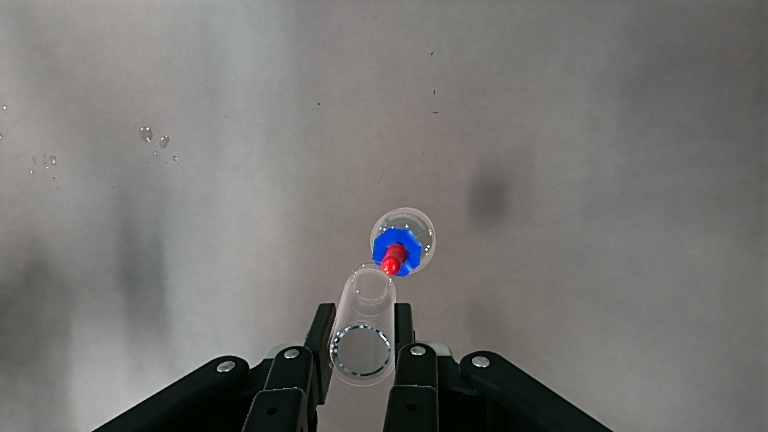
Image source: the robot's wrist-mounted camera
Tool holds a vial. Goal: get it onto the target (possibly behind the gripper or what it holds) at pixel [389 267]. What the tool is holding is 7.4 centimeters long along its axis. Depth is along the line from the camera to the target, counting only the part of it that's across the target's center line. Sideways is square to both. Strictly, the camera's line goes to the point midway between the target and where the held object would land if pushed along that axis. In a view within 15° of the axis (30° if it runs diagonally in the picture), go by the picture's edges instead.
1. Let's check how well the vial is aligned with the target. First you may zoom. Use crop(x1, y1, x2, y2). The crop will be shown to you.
crop(320, 230, 420, 330)
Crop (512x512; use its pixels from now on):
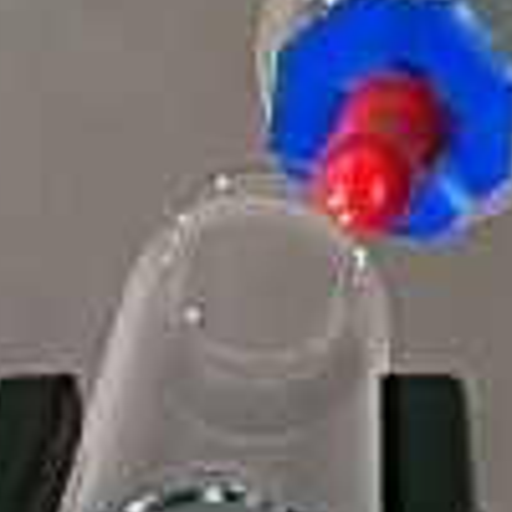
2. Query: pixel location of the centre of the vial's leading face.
(263, 252)
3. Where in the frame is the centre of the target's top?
(357, 192)
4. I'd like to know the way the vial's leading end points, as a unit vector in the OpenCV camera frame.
[0.01, -0.22, 0.98]
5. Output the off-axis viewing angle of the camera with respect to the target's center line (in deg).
15.1°
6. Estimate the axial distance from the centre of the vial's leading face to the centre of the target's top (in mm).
24.6 mm
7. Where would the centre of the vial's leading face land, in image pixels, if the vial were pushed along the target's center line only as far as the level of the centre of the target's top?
(298, 200)
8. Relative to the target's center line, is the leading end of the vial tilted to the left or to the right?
Left
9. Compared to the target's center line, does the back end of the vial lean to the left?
No
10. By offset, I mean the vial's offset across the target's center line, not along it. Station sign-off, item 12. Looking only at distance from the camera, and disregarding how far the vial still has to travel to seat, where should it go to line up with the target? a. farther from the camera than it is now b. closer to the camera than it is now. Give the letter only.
b
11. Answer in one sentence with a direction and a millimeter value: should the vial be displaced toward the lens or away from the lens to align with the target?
It should be displaced 4.8 mm toward the lens.
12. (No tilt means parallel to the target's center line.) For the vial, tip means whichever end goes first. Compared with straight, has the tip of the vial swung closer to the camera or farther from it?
closer
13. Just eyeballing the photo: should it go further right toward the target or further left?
It should go further right.
